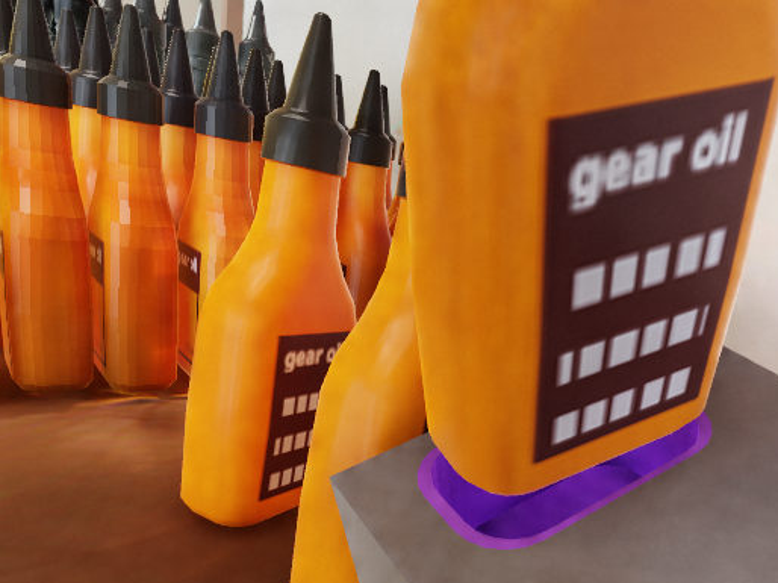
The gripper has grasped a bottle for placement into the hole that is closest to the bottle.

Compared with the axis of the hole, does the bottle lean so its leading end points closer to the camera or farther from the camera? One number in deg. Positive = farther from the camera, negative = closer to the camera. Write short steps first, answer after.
Leading end at [568, 423]
50 mm back along its center line: [590, 182]
If it were straight, that would be at [572, 179]
The difference has a component of 2.6 px closer to the camera
At about 2.21 px/mm, that's 2.6 / 2.21 = 1.2 mm
Its back end leans asin(1.2 / 50) = 1° that way, so its leading end points farther from the camera
=> 1
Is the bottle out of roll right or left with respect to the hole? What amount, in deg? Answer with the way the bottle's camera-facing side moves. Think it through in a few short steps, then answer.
Across its leading end, its midline runs from [453, 468] to [668, 385]
Matched to the hole, that would run from [459, 474] to [661, 380]
So it's rolled about 4° left
=> 4 degrees left
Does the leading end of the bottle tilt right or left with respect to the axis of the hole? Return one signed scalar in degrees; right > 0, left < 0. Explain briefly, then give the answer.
Leading end at [568, 423]
50 mm back along its center line: [590, 182]
If it were straight, that would be at [572, 179]
The difference has a component of 17.7 px right
At about 6.31 px/mm, that's 17.7 / 6.31 = 2.8 mm
Its back end leans asin(2.8 / 50) = 3° that way, so its leading end points left
=> -3
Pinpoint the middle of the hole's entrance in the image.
[567, 447]
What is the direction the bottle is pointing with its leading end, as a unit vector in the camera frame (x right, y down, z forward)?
[0.00, 0.75, 0.66]
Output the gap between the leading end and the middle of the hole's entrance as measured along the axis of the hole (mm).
6.8
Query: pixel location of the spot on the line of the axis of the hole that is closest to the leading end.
[568, 422]
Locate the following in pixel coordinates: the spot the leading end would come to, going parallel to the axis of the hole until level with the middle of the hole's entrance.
[568, 448]
